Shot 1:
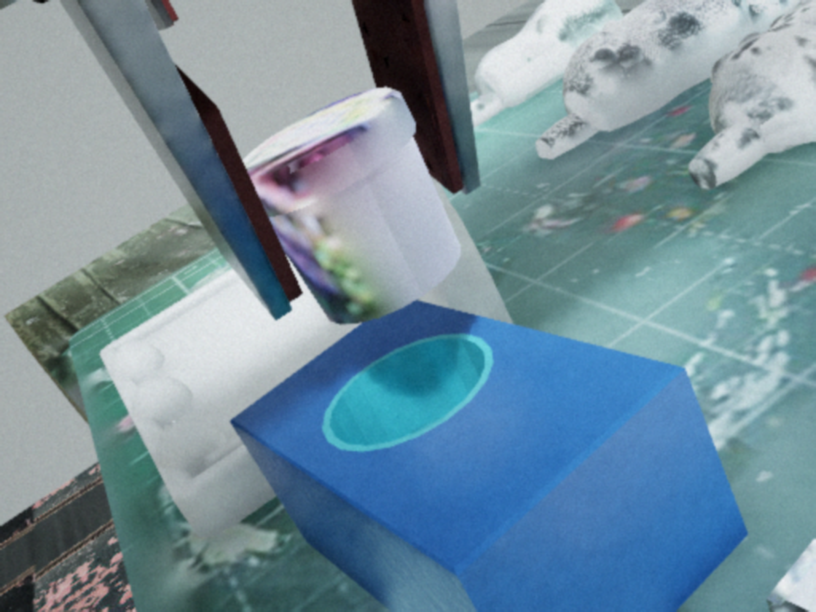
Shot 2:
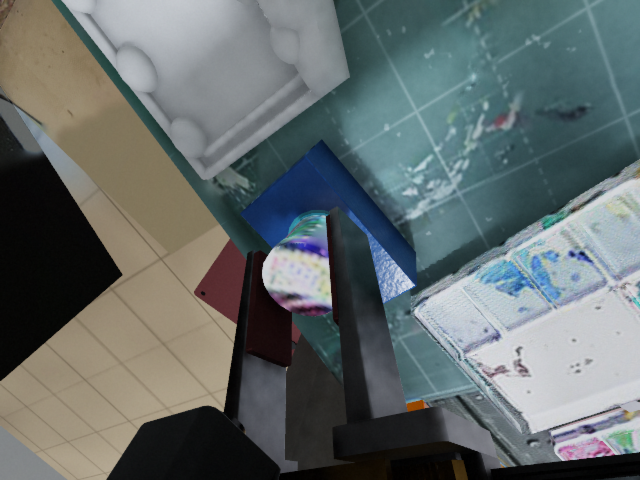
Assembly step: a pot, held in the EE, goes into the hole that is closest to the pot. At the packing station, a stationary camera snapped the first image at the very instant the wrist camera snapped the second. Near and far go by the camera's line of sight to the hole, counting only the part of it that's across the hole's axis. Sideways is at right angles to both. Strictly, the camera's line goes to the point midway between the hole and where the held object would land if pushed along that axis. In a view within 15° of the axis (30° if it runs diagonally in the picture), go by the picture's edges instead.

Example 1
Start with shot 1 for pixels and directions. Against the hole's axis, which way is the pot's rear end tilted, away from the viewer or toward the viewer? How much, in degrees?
0°

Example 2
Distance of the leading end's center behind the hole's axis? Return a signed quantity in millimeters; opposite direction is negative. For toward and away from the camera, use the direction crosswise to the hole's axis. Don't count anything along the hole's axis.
7.0

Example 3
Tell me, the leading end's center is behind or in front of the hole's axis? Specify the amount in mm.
Behind, 7.0 mm

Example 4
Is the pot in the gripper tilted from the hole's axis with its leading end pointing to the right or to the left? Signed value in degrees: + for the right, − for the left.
1

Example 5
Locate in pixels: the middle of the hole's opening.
[406, 388]

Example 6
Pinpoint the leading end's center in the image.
[392, 279]

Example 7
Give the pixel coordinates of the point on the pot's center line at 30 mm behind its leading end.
[315, 136]

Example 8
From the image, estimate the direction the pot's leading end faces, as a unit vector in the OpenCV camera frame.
[0.43, 0.81, 0.40]

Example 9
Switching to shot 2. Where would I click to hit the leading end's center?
[321, 243]

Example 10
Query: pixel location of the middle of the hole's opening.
[321, 241]

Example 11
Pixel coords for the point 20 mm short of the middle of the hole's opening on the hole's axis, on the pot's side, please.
[311, 262]

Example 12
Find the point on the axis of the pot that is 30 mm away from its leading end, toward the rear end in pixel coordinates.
[303, 281]

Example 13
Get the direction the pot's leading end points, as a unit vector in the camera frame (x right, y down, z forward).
[0.23, -0.47, 0.85]

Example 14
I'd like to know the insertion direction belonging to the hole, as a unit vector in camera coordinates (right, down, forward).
[0.22, -0.46, 0.86]

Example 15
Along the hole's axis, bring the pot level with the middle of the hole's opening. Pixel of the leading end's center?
[329, 226]

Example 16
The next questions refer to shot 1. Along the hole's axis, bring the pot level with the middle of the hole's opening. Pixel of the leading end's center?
[431, 356]

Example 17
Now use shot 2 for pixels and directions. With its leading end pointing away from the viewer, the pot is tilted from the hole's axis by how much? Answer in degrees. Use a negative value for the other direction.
-1

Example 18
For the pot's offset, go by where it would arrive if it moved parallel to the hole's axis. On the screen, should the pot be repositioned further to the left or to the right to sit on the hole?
It should be repositioned further to the left.

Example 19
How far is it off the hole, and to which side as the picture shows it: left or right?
0.6 mm to the right
